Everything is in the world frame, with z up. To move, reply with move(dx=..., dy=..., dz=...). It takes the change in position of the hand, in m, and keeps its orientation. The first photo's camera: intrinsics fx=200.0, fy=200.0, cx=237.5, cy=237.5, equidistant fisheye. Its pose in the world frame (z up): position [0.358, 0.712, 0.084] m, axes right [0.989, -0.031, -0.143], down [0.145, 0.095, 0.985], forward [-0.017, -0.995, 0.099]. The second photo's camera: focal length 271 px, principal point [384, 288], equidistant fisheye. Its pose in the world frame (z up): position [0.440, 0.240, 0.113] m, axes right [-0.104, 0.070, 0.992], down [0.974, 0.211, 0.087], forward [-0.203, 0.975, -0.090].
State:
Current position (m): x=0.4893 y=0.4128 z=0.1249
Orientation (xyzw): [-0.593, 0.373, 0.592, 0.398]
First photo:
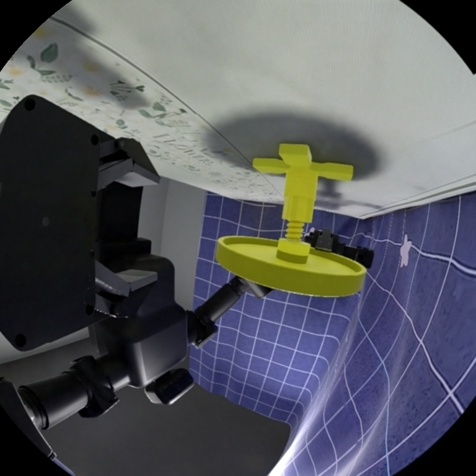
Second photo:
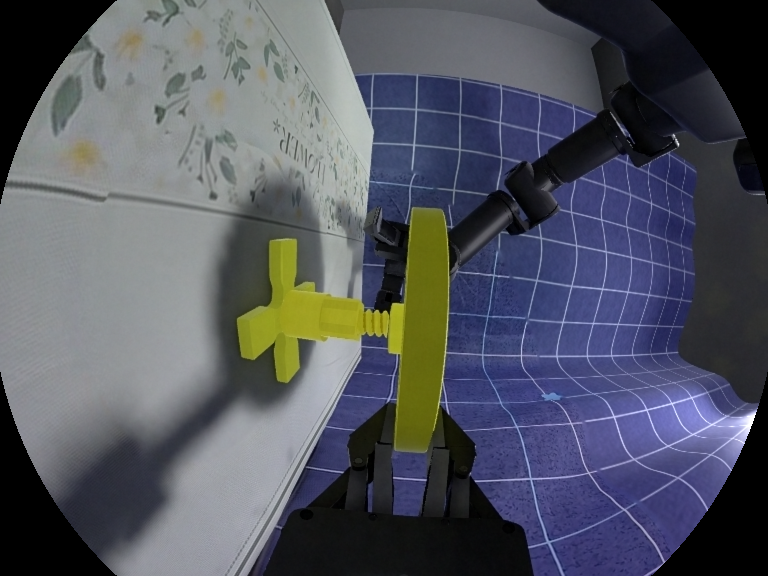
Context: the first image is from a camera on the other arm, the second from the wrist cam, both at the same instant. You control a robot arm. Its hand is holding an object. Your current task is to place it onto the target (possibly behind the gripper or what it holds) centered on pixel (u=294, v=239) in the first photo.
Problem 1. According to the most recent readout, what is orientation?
[-0.593, 0.373, 0.592, 0.398]
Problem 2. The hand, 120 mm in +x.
move(dx=0.1200, dy=0.0000, dz=0.0000)
